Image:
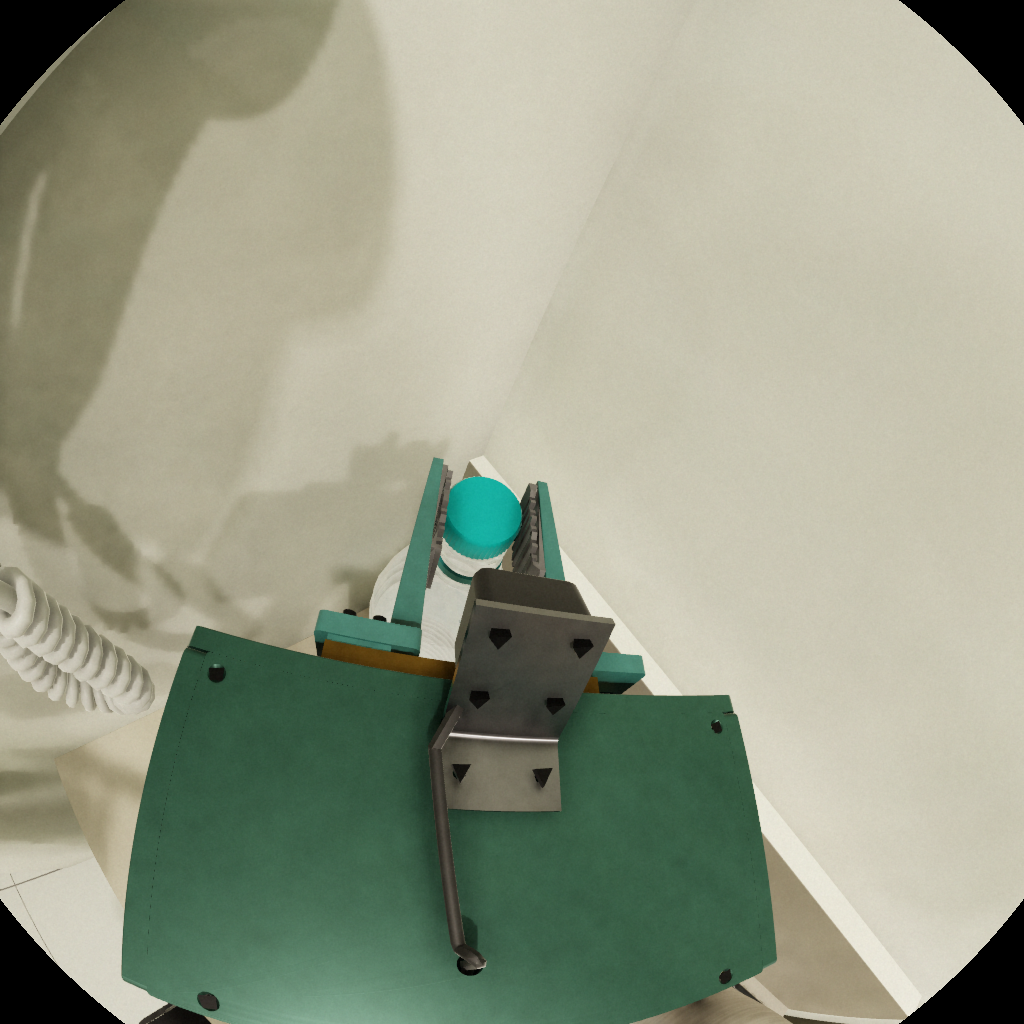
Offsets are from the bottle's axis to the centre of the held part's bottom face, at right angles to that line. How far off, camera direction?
2.6 mm too far from the camera.
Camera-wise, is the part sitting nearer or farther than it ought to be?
farther
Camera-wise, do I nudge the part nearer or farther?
nearer
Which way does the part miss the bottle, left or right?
left
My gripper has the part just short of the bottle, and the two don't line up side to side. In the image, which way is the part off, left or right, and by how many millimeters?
Left, 1.5 mm
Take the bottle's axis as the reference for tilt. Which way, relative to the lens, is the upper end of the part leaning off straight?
Toward the lens
